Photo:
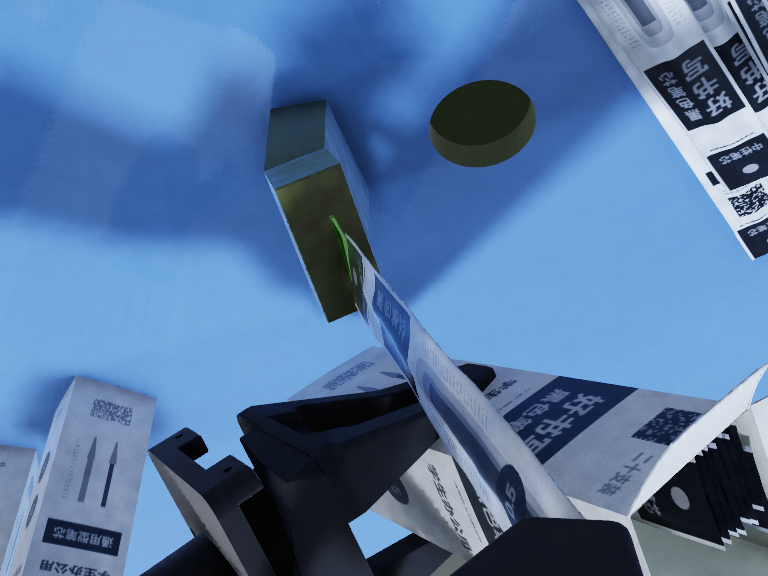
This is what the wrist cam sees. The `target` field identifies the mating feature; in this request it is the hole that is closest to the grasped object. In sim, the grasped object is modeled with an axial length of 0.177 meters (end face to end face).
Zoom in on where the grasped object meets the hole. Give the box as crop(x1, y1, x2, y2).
crop(260, 180, 510, 430)
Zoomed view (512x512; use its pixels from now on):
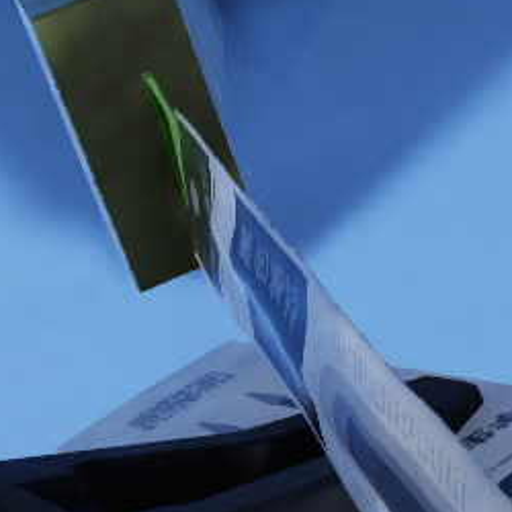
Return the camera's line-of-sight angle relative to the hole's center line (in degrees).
22
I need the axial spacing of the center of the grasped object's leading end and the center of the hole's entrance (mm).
5.1
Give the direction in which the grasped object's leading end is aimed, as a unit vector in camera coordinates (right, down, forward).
[-0.24, -0.30, 0.92]
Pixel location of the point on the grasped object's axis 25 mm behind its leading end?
(220, 230)
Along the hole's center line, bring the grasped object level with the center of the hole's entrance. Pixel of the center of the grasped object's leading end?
(178, 173)
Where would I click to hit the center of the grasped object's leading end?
(185, 183)
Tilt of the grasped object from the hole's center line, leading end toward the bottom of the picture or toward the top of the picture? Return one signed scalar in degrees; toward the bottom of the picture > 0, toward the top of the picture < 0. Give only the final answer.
3
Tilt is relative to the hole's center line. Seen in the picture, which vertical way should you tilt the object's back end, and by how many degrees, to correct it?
Down, 3°
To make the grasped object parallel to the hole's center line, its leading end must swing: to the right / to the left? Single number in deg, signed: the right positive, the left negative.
-1
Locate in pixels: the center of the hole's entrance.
(181, 153)
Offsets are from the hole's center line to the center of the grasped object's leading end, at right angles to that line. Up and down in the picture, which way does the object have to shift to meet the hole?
Up
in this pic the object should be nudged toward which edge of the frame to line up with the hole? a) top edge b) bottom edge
a
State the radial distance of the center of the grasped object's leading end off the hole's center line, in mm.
3.4
